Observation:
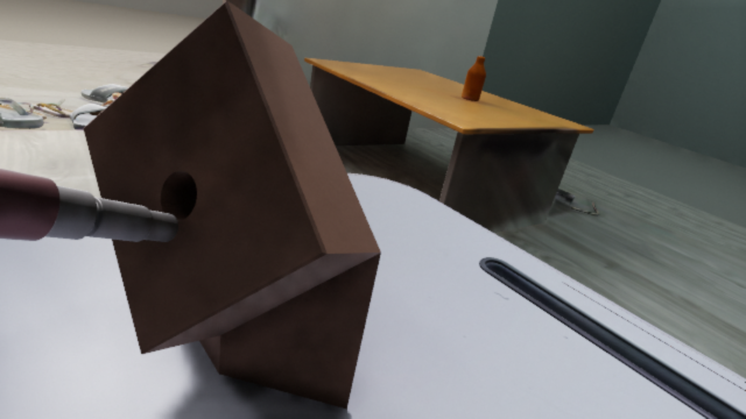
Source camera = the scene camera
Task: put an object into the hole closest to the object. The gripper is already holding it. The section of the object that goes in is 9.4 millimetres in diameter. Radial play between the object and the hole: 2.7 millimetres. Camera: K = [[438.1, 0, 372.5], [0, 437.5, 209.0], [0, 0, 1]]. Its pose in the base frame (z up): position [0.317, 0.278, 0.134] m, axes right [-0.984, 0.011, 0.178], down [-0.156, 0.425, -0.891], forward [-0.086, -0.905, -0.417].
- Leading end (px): (170, 228)
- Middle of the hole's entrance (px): (178, 196)
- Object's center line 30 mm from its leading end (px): (56, 211)
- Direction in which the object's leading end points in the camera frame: [0.42, 0.16, 0.90]
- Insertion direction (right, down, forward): [0.43, 0.08, 0.90]
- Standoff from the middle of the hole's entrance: 3 mm
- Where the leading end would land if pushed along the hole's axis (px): (179, 228)
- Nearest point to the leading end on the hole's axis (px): (169, 194)

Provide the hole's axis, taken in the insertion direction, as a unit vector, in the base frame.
[-0.51, -0.78, -0.37]

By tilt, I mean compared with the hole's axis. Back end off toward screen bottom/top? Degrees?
Toward screen top, 5°

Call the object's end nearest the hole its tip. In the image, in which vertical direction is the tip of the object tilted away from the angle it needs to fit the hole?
Down

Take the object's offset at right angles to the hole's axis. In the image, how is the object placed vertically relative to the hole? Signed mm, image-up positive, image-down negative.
-9 mm

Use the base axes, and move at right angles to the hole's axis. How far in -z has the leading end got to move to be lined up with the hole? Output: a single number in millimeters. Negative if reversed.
-8

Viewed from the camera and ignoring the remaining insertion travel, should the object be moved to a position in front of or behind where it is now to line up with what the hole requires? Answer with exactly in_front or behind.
behind

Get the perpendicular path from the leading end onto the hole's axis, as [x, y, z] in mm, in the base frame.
[2.3, -5.2, 7.7]
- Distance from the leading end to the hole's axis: 10 mm
